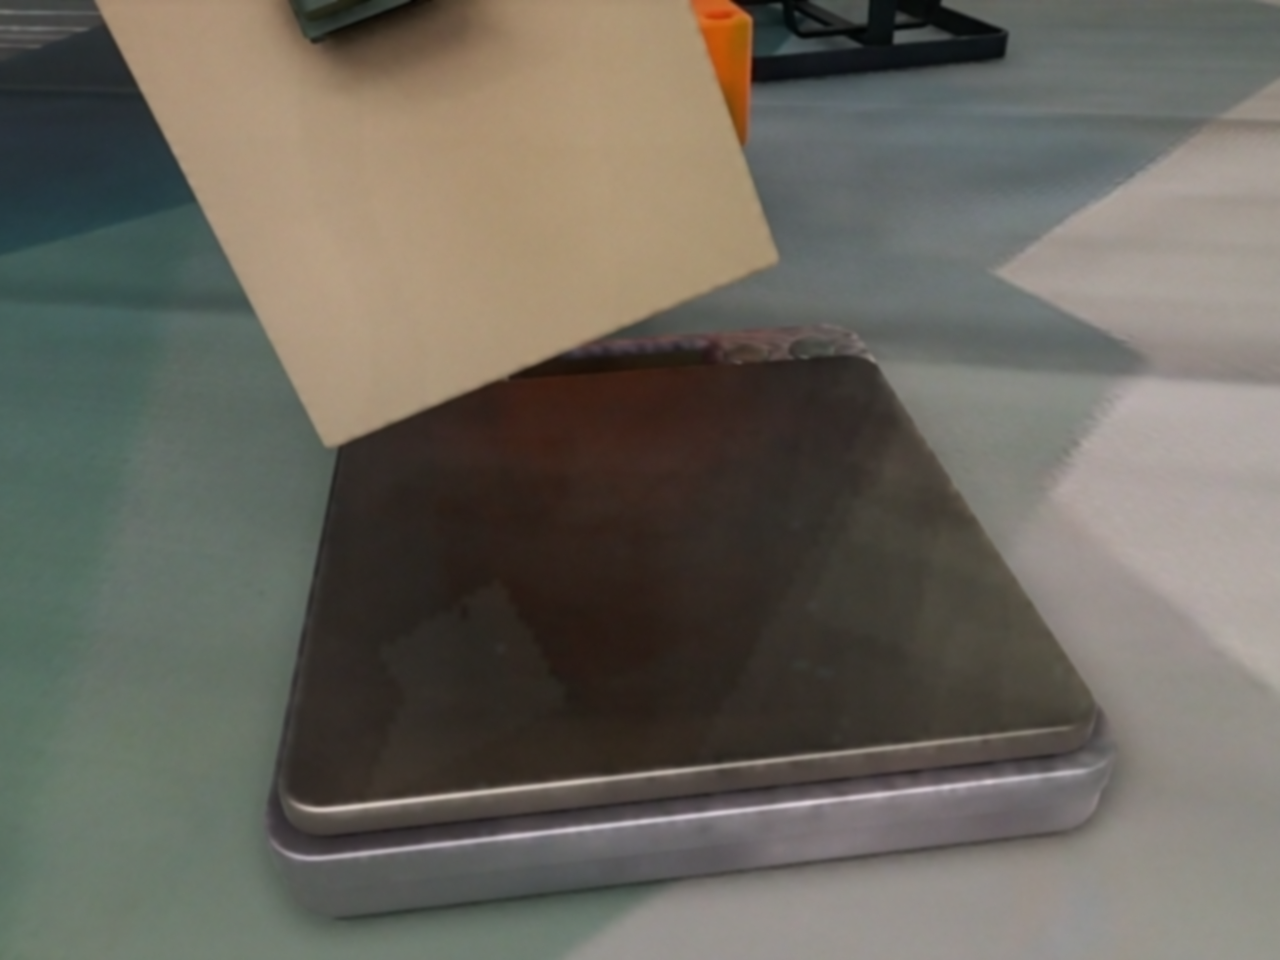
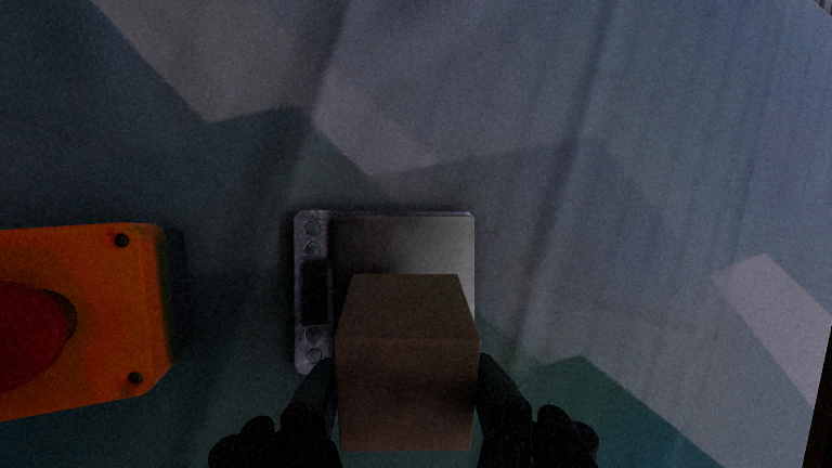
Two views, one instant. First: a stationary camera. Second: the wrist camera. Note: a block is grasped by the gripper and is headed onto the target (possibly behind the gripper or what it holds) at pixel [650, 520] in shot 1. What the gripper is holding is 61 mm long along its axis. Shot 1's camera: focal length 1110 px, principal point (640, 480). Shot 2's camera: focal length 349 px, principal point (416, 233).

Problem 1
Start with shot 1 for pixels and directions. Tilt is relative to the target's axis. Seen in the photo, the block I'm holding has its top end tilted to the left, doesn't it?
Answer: Yes
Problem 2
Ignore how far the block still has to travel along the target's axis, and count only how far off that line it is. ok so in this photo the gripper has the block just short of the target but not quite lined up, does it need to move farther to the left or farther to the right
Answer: farther to the right
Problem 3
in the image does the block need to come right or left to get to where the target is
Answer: right
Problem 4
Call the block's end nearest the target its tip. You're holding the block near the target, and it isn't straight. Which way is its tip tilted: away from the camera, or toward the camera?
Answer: toward
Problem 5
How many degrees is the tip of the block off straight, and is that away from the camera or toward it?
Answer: 14°, toward the camera
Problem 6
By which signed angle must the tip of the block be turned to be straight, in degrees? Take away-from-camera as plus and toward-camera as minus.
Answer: +14°
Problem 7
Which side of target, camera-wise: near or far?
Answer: Far.
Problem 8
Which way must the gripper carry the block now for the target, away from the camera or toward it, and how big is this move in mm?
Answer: Toward the camera, 10.5 mm.
